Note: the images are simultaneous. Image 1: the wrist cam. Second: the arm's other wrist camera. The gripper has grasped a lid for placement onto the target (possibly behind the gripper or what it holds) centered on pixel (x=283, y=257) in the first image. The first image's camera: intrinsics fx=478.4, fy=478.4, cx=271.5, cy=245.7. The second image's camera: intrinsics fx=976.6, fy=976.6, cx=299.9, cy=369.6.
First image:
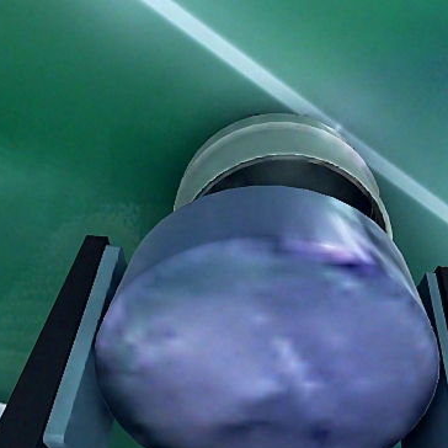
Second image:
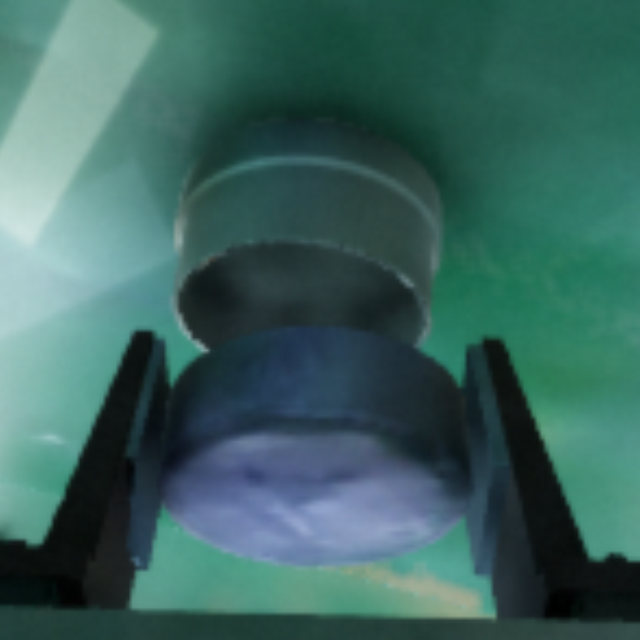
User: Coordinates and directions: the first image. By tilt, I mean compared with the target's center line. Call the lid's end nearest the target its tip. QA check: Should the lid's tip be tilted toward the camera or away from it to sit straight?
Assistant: The tip should be tilted 4.5° away from the camera.
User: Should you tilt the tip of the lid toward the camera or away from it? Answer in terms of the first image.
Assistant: away
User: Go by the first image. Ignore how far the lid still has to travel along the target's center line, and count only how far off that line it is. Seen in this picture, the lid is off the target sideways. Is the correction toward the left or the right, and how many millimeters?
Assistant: Toward the right, 5.1 mm
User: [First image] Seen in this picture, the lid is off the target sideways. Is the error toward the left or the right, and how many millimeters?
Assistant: Toward the left, 5.1 mm
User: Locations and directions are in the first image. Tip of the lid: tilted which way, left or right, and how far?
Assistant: 3.7° to the right
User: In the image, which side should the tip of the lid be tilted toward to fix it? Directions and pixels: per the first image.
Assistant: Left
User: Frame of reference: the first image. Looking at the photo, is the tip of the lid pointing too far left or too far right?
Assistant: It's pointing too far right.
